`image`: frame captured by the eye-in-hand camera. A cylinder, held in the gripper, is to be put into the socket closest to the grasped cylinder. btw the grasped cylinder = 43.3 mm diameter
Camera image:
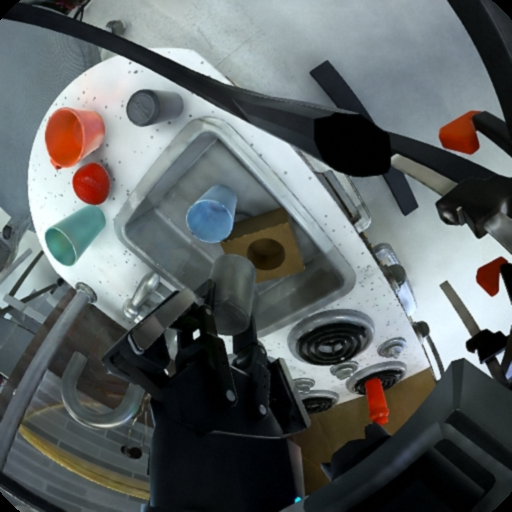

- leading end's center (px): [234, 271]
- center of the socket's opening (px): [265, 255]
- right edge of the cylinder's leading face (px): [256, 275]
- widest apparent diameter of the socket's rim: 39 px
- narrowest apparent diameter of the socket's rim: 32 px
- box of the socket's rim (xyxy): [246, 238, 285, 270]
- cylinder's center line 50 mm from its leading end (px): [225, 310]
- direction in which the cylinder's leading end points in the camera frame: [0.08, -0.58, 0.81]
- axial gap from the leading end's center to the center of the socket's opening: 52.5 mm
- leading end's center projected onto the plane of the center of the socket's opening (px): [240, 243]
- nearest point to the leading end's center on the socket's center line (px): [263, 284]

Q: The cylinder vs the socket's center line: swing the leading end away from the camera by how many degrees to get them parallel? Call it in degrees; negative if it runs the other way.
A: 1

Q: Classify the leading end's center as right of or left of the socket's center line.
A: left

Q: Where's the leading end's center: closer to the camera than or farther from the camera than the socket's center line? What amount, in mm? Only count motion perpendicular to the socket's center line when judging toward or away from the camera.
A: closer, 11.4 mm

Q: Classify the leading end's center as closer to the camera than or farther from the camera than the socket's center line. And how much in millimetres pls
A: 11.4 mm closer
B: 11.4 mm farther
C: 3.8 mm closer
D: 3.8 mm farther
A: A
